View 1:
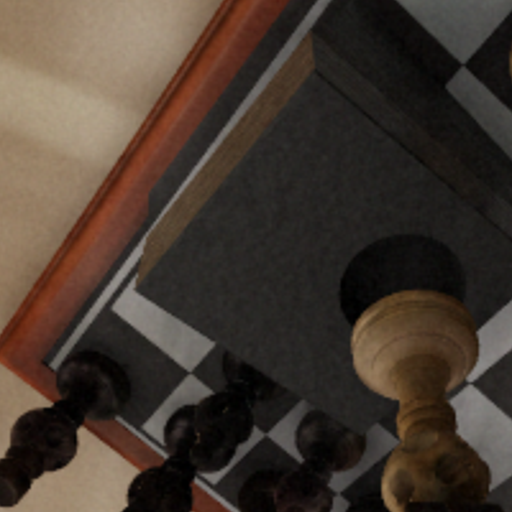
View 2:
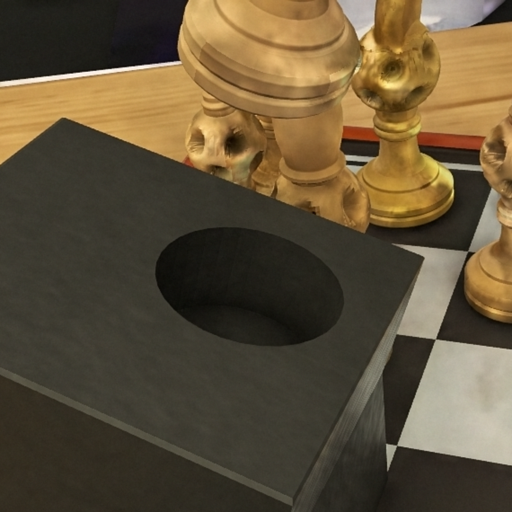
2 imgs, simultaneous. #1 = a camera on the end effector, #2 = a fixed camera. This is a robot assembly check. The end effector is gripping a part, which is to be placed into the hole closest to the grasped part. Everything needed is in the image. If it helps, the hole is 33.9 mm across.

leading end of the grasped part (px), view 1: (413, 335)
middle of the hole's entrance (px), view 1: (402, 292)
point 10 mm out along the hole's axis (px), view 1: (407, 312)
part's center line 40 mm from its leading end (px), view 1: (433, 470)
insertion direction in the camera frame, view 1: [-0.06, -0.64, 0.77]
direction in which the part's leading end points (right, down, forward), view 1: [-0.04, -0.75, 0.66]
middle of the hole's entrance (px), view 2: (250, 282)
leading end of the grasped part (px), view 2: (263, 65)
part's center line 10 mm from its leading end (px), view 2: (278, 11)
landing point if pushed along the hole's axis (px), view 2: (222, 249)
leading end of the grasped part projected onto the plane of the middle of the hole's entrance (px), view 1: (396, 258)

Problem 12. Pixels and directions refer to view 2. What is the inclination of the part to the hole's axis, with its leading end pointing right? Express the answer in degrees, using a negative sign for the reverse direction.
-3

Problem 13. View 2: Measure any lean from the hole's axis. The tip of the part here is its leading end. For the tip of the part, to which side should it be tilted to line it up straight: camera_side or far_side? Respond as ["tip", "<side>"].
["tip", "camera_side"]

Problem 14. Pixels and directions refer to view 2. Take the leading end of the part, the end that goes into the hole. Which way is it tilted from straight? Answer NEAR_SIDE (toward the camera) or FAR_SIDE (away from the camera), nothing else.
FAR_SIDE

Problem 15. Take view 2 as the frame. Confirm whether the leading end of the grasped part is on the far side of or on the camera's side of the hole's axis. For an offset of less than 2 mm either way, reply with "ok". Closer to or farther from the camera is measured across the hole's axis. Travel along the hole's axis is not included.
far side

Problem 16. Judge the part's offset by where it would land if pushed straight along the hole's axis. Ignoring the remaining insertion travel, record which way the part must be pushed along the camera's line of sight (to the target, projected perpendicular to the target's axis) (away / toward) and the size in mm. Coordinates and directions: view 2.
Toward, 8 mm
